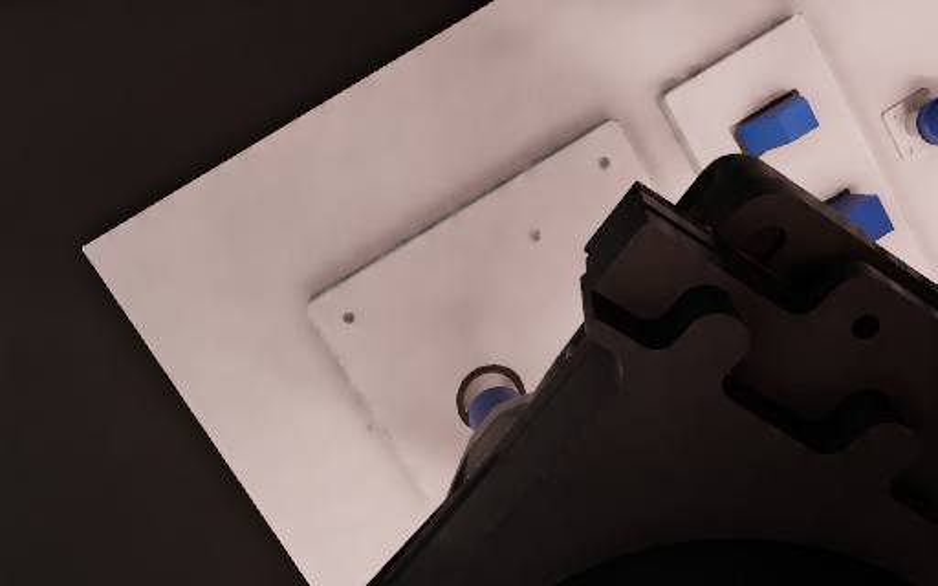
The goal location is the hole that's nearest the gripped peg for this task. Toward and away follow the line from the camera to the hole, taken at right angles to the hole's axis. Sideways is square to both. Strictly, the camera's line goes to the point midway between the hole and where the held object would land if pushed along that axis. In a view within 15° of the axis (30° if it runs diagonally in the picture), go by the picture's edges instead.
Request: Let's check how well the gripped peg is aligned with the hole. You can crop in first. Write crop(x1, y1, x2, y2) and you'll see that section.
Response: crop(400, 330, 590, 520)
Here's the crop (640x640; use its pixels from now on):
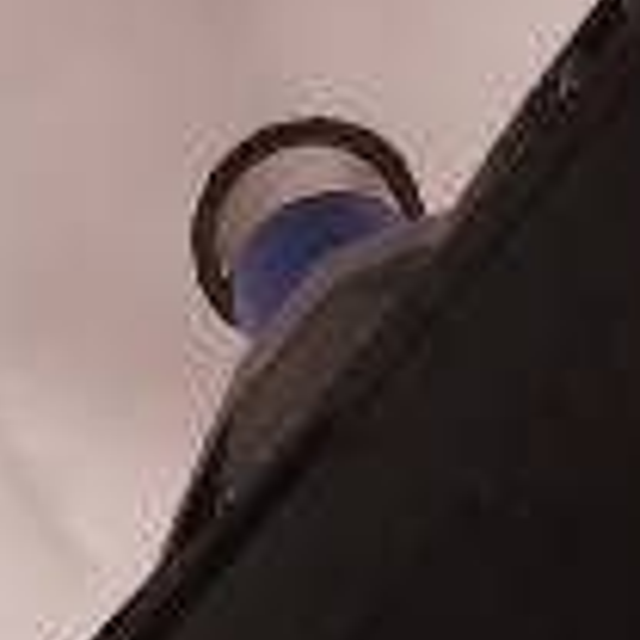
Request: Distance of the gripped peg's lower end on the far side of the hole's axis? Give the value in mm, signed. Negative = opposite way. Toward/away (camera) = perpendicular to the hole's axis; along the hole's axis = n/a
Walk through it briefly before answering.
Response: Leading end at [332, 285], hole at [309, 236]
Gap along the axis ≈ 31.8 mm
Pushed straight in, it lands at [286, 195]
Its miss has a component of 47.3 px nearer to the camera
Scale that way ≈ 10.59 px/mm
Offset = 47.3 / 10.59 = 4.5 mm
Answer: -4.5
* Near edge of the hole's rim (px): [267, 155]
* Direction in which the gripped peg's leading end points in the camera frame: [-0.12, -0.18, 0.98]
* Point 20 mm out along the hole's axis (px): [338, 293]
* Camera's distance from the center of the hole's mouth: 26.5 cm
